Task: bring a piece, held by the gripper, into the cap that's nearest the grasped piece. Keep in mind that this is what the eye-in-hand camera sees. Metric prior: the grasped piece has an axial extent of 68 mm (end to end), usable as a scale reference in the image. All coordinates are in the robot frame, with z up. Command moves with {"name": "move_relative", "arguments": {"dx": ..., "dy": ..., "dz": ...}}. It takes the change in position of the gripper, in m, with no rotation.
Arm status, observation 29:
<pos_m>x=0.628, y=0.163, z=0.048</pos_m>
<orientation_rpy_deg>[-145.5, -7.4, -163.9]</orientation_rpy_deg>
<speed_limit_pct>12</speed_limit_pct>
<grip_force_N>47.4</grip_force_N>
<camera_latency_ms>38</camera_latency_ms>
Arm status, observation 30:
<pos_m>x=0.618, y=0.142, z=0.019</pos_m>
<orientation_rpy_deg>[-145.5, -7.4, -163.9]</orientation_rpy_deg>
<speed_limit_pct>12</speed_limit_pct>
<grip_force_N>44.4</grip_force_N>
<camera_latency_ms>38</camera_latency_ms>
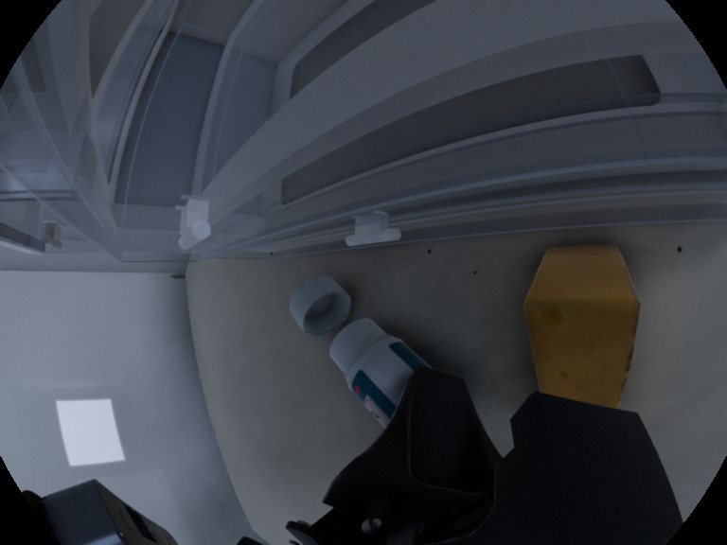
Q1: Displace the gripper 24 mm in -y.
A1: {"name": "move_relative", "arguments": {"dx": 0.000, "dy": -0.024, "dz": 0.000}}
